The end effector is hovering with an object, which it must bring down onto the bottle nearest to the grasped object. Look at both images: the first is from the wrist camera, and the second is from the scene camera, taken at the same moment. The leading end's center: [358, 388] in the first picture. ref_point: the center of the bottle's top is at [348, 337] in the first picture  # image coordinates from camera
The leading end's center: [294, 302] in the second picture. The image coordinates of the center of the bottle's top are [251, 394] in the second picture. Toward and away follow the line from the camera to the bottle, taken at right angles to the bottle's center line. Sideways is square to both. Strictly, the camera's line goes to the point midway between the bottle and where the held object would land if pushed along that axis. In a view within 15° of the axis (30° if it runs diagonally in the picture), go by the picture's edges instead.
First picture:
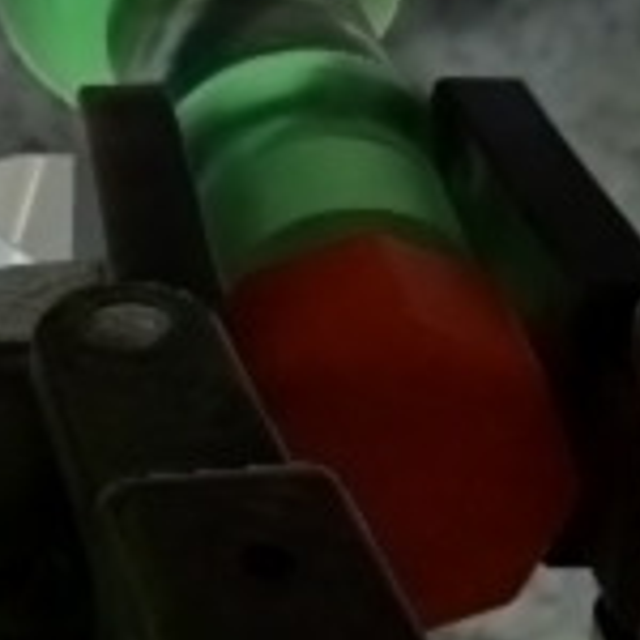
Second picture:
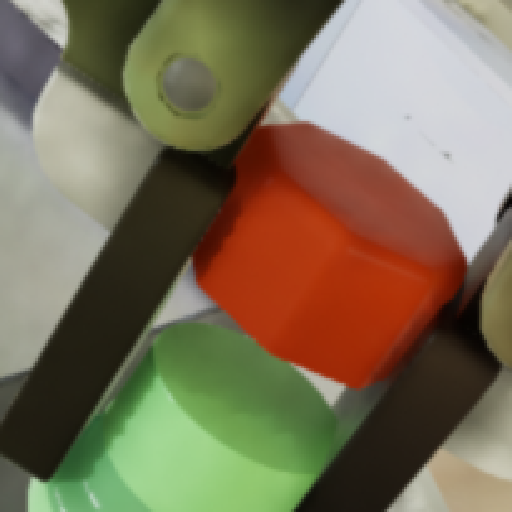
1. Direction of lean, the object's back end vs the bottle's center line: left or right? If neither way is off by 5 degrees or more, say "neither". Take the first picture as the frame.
neither
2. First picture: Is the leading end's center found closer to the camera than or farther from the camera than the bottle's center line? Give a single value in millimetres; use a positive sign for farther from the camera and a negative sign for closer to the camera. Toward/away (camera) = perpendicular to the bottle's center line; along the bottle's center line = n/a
-2.4
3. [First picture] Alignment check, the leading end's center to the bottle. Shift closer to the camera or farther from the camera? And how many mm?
Farther, 2.4 mm
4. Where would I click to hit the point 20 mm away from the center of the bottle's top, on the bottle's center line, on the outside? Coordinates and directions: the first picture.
[409, 494]
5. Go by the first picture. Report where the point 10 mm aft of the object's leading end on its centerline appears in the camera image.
[389, 470]
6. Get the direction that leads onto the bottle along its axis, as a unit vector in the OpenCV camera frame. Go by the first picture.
[-0.01, -0.41, 0.91]
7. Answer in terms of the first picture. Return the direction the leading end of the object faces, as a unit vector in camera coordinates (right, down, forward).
[-0.01, -0.40, 0.92]
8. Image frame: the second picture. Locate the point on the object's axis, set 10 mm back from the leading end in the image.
[348, 221]
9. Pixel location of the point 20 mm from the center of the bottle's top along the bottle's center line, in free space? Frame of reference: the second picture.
[358, 238]
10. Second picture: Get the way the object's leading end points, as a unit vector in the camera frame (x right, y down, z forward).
[-0.52, 0.72, 0.46]
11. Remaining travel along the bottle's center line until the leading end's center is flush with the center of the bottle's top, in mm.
10.1 mm
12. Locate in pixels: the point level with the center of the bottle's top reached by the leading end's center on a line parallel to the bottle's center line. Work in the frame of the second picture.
[242, 378]
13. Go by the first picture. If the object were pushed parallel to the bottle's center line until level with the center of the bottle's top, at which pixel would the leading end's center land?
[330, 315]
